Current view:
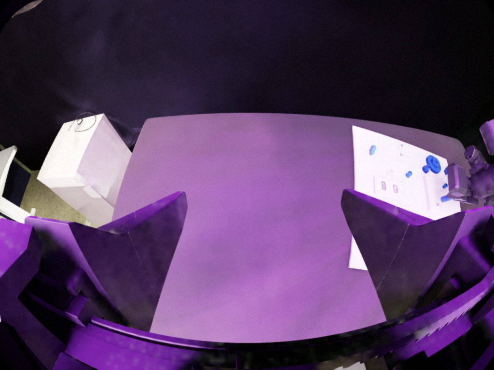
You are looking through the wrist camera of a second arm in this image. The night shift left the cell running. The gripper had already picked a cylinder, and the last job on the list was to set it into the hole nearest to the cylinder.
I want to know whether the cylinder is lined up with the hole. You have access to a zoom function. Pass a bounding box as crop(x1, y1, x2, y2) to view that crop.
crop(394, 140, 494, 240)
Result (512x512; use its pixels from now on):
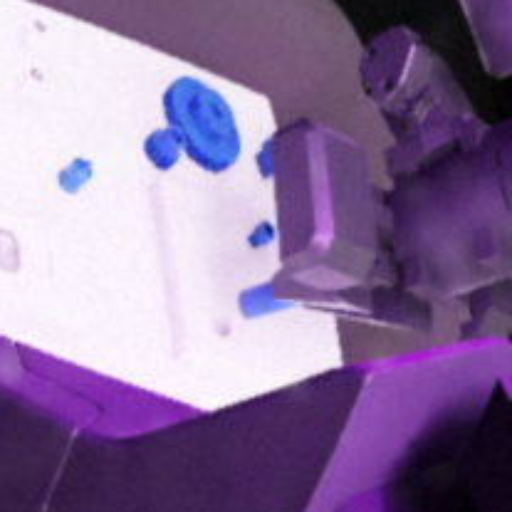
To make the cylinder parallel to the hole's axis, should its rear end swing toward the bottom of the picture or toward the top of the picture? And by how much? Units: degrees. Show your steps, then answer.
Leading end at (246, 304)
10 mm back along its center line: (259, 300)
If it were straight, that would be at (259, 296)
The difference has a component of 4.2 px toward the bottom of the picture
At about 1.94 px/mm, that's 4.2 / 1.94 = 2.2 mm
Its rear end leans asin(2.2 / 10) = 13° that way, so its leading end points toward the top of the picture
So: 13 degrees up
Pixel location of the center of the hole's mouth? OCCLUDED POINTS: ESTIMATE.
(221, 321)
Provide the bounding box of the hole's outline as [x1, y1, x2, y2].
[211, 306, 230, 336]
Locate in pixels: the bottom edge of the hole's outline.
(227, 335)
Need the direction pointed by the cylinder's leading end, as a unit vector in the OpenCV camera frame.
[0.07, 0.24, 0.97]
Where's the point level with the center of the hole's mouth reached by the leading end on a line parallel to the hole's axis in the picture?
(219, 322)
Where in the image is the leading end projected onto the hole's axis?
(248, 303)
